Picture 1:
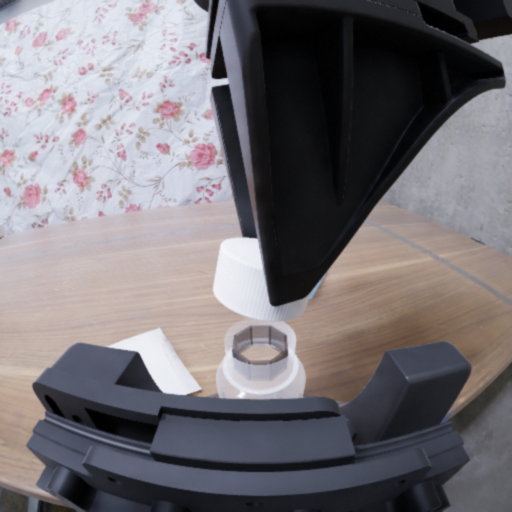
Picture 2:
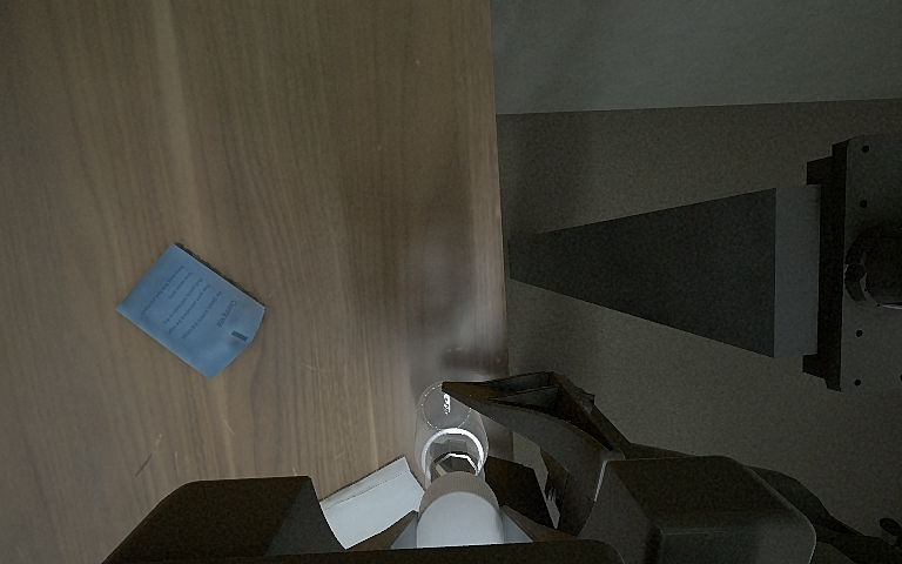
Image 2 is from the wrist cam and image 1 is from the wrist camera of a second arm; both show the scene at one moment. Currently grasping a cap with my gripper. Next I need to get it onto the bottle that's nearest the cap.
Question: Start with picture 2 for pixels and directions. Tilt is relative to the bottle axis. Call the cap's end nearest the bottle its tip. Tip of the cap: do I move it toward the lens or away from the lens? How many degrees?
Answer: Toward the lens, 14°

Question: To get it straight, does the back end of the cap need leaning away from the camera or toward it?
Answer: Away from the camera

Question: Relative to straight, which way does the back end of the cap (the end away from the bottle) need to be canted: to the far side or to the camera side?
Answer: Far side

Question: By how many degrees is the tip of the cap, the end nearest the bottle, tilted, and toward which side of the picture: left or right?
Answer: 2° to the right
